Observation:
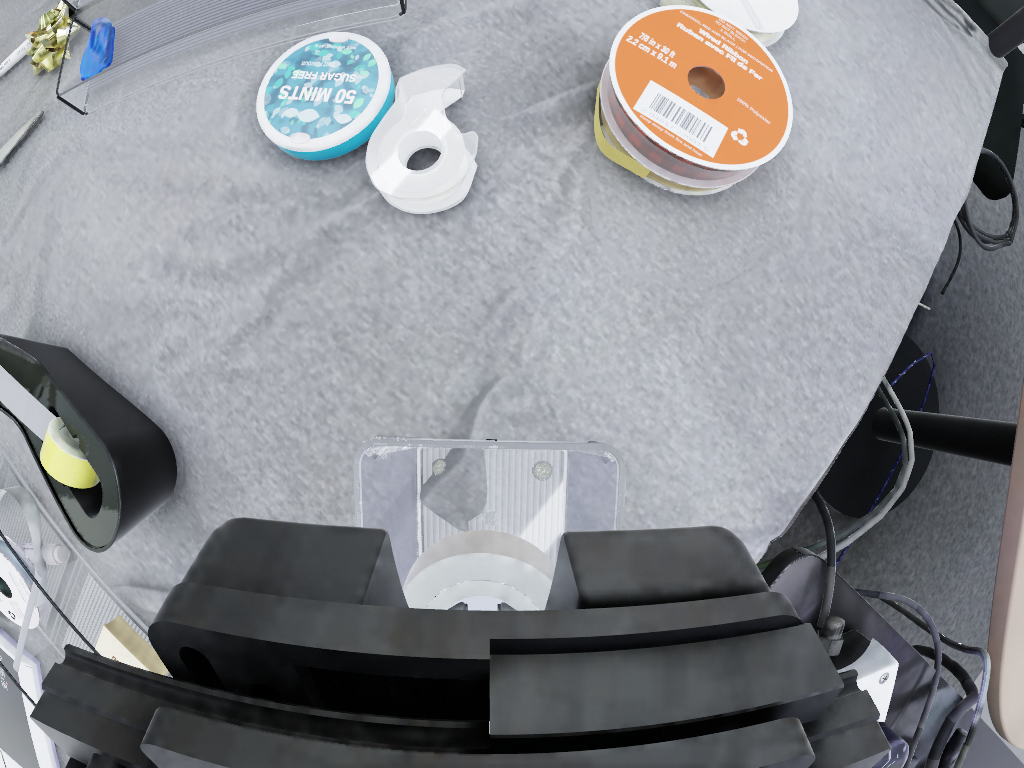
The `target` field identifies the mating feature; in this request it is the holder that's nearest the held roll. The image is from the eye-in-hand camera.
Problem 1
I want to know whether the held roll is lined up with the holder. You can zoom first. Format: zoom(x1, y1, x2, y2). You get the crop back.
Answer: zoom(250, 288, 730, 768)
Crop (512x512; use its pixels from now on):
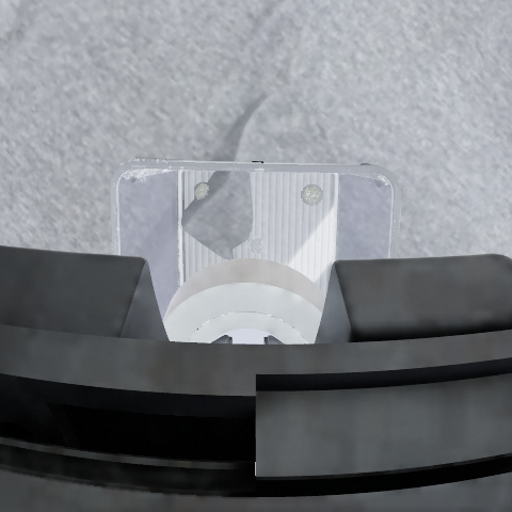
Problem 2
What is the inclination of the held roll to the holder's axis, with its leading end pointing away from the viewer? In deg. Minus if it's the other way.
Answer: -4
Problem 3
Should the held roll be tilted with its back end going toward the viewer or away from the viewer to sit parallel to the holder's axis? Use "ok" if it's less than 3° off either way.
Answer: Toward
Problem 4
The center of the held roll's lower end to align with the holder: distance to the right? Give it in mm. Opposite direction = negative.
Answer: 0.2
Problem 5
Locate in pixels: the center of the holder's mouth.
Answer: (253, 303)
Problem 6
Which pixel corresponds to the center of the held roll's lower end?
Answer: (250, 335)
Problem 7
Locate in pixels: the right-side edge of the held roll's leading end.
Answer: (336, 340)
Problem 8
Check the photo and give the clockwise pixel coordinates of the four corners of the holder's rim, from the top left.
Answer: (115, 167), (394, 172), (376, 412), (129, 406)
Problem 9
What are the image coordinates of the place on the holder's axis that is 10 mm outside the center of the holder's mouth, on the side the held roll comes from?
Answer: (252, 315)
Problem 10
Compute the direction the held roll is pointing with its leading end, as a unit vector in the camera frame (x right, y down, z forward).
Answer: [-0.01, -0.10, 0.99]
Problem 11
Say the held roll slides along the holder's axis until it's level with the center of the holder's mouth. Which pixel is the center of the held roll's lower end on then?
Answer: (252, 305)
